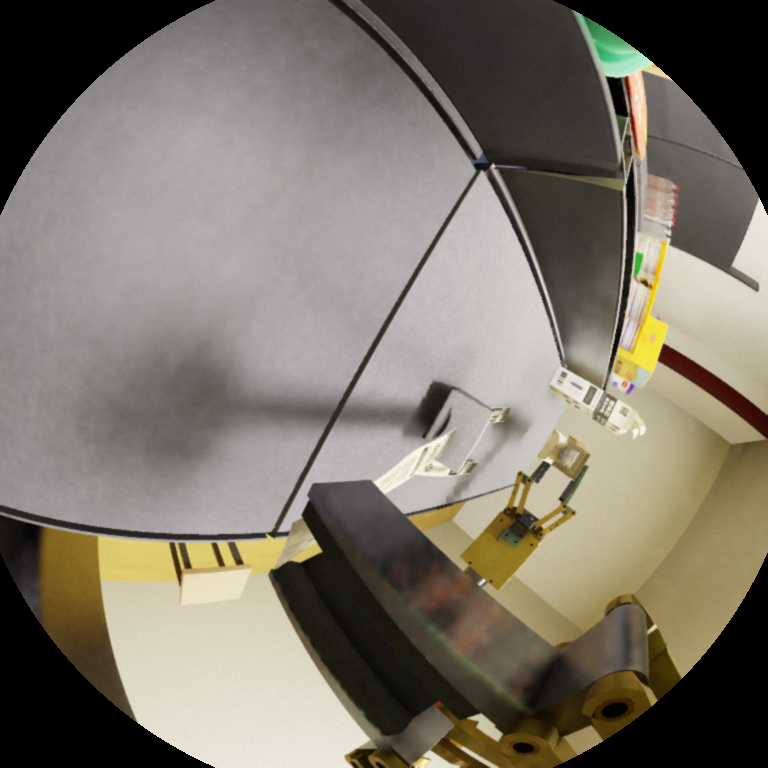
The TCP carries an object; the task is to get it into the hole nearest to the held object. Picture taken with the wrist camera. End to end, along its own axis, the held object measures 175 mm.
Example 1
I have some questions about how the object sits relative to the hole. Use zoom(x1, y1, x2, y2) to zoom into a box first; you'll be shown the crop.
zoom(380, 390, 490, 500)
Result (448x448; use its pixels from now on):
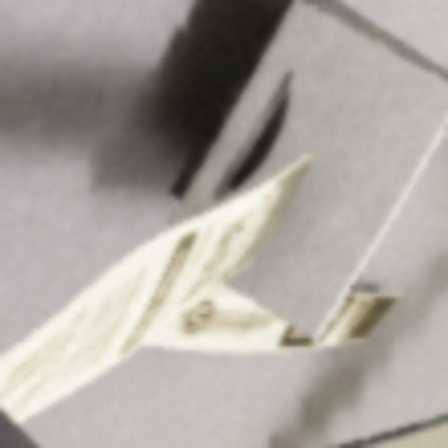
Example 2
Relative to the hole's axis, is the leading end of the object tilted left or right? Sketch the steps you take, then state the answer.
Leading end at (285, 208)
50 mm back along its center line: (202, 270)
If it were straight, that would be at (235, 254)
The difference has a component of 32.8 px left
At about 6.19 px/mm, that's 32.8 / 6.19 = 5.3 mm
Its back end leans asin(5.3 / 50) = 6° that way, so its leading end points right
Final answer: right
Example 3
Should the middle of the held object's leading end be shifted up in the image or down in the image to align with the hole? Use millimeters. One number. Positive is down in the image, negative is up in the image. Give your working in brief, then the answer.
Leading end at (285, 208), hole at (261, 141)
Gap along the axis ≈ 7.9 mm
Pushed straight in, it lands at (291, 203)
Its miss has a component of 61.6 px down in the image
Scale that way ≈ 4.86 px/mm
Offset = 61.6 / 4.86 = 12.7 mm
Final answer: -12.7
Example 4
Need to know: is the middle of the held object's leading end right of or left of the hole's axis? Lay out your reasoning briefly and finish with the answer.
Leading end at (285, 208), hole at (261, 141)
Gap along the axis ≈ 7.9 mm
Pushed straight in, it lands at (291, 203)
Its miss has a component of 31.0 px right
Scale that way ≈ 4.81 px/mm
Offset = 31.0 / 4.81 = 6.4 mm
Final answer: right
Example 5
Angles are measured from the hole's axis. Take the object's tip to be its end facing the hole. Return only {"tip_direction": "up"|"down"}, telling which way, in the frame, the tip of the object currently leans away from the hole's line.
{"tip_direction": "up"}
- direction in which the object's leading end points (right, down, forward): [0.47, -0.01, 0.88]
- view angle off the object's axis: 19 degrees
